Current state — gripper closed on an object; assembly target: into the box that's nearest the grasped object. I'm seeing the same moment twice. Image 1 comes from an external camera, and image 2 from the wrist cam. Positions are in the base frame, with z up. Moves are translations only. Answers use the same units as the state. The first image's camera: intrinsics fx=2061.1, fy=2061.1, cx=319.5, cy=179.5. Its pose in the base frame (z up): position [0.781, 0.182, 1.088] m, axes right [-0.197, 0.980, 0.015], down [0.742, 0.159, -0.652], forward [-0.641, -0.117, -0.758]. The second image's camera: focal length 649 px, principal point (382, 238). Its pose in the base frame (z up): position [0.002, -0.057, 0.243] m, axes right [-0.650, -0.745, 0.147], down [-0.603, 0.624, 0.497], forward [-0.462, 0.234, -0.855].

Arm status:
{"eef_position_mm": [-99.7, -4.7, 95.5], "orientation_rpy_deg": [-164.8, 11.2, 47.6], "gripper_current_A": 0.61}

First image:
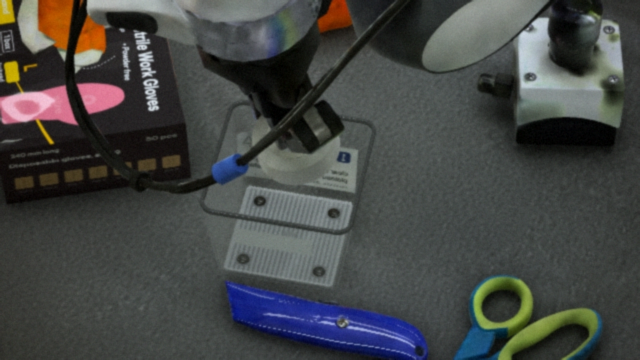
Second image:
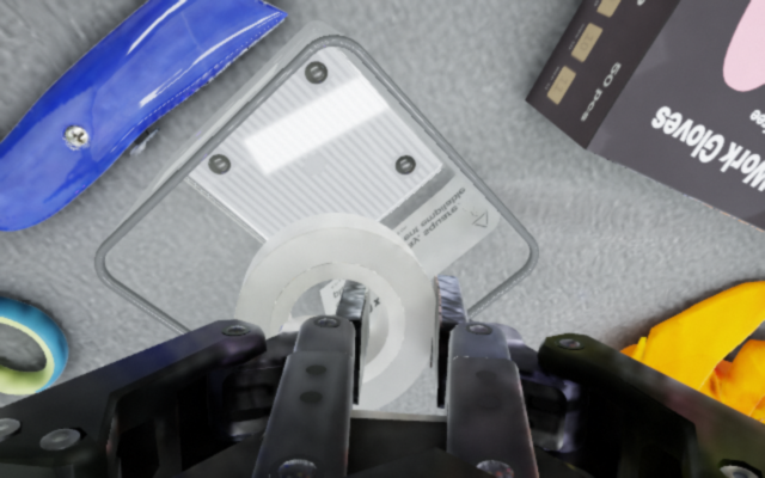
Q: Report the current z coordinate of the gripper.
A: 95.5
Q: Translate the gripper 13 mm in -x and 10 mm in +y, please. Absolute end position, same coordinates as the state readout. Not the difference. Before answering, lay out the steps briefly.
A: Now at [-99.7, -4.7, 95.5]
Move by [-13.0, 10.0, 0.0]
x: -99.7 - 13.0 = -112.7
y: -4.7 + 10.0 = 5.3
z: 95.5 + 0.0 = 95.5
Answer: [-112.7, 5.3, 95.5]
